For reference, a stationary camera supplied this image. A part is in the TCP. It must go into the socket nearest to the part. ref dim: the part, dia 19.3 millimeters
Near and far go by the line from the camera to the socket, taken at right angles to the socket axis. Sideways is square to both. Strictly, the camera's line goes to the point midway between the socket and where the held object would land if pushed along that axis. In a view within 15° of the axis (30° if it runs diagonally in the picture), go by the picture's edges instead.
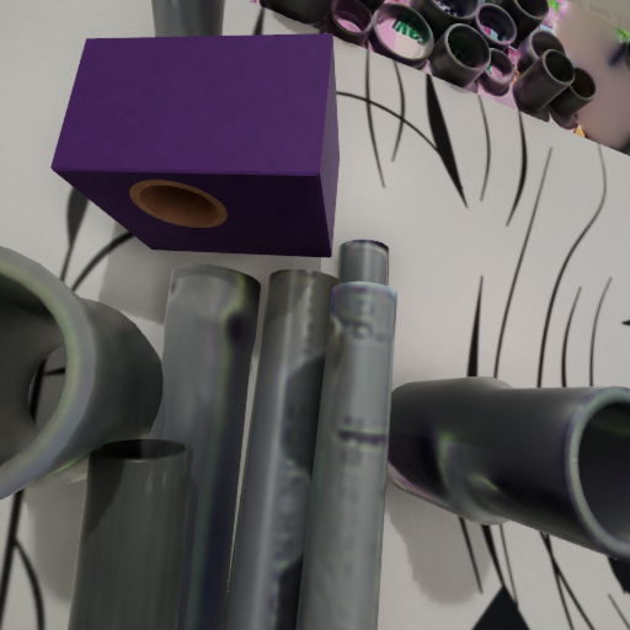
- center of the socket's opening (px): (180, 206)
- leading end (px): (144, 448)
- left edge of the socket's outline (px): (139, 196)
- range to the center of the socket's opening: 11.3 cm
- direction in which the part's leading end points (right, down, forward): [0.06, -0.99, 0.12]
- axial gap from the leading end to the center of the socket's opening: 0.0598 m
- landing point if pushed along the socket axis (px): (191, 186)
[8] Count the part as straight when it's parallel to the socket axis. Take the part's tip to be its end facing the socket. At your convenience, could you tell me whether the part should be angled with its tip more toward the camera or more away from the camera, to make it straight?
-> Away
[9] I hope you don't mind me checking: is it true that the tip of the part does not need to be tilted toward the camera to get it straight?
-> Yes
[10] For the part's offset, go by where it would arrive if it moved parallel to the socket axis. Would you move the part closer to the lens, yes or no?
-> No
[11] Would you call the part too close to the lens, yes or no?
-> Yes
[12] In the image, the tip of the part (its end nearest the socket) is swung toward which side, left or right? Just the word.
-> left
